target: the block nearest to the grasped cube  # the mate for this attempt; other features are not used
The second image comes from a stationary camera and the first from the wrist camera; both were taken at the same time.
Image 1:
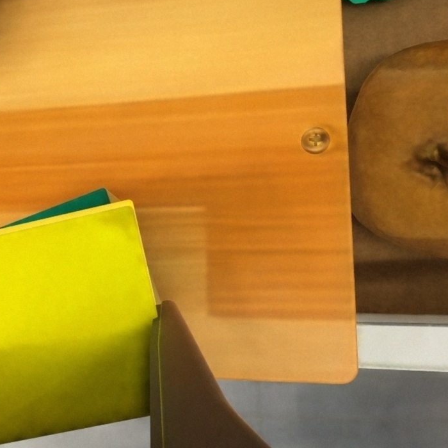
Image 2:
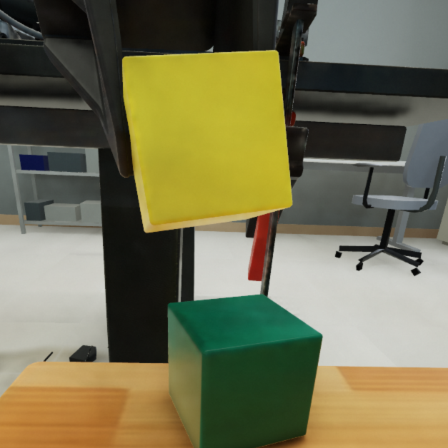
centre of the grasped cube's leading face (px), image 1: (73, 292)
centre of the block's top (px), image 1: (65, 266)
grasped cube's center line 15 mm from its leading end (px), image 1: (64, 309)
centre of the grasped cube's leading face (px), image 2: (209, 221)
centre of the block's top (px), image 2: (239, 316)
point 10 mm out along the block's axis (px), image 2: (242, 277)
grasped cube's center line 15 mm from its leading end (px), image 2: (199, 154)
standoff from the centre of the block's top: 0.022 m
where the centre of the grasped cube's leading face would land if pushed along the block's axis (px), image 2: (206, 307)
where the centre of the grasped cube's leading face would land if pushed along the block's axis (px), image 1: (99, 292)
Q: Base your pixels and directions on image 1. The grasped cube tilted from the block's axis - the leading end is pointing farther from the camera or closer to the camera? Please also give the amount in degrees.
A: 11 degrees farther
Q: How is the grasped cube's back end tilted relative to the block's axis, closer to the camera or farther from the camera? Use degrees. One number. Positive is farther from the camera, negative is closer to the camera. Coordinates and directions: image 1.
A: -11
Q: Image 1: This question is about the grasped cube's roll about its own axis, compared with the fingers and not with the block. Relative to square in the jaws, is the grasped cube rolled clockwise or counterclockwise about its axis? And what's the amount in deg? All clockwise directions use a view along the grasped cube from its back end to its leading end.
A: 1 degree counterclockwise
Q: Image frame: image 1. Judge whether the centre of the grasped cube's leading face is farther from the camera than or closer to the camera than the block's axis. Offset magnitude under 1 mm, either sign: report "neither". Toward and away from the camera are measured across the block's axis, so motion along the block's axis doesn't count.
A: closer
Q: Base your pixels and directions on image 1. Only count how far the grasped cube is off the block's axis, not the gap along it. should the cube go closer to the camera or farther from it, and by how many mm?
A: farther from the camera, 9 mm
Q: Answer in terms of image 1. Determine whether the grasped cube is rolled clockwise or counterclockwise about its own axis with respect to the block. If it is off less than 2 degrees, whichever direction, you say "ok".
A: clockwise
